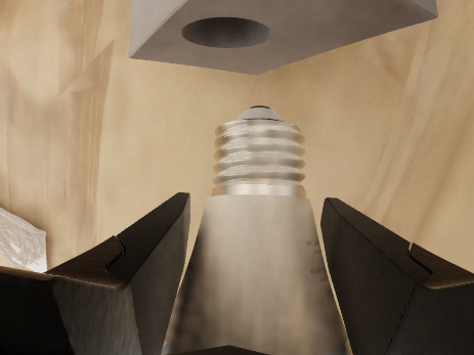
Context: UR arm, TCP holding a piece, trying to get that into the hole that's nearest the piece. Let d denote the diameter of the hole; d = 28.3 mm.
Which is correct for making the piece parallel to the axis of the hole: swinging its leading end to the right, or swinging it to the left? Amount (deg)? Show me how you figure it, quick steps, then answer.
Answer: Leading end at (260, 108)
50 mm back along its center line: (256, 279)
If it were straight, that would be at (257, 273)
The difference has a component of 2.5 px to the left
At about 3.42 px/mm, that's 2.5 / 3.42 = 0.7 mm
Its rear end leans asin(0.7 / 50) = 1° that way, so its leading end points to the right
Final answer: 1 degree left

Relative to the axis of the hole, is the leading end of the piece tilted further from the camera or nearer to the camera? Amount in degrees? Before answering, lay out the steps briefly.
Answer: If it were straight, the piece would be seen about 81° from end-on
It's seen about 70° from end-on
Its rear end leans 81 - 70 = 11° nearer to the camera, so its leading end points further from the camera
Final answer: 11 degrees further

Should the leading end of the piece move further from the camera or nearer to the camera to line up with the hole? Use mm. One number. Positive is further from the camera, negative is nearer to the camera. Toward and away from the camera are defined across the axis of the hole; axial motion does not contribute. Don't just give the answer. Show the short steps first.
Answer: Leading end at (260, 108), hole at (226, 34)
Gap along the axis ≈ 23.7 mm
Pushed straight in, it lands at (259, 33)
Its miss has a component of 0.7 px nearer to the camera
Scale that way ≈ 1.09 px/mm
Offset = 0.7 / 1.09 = 0.6 mm
Final answer: 0.6
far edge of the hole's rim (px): (228, 48)
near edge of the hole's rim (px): (224, 17)
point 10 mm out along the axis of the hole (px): (226, 64)
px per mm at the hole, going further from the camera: 1.1
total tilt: 11 degrees
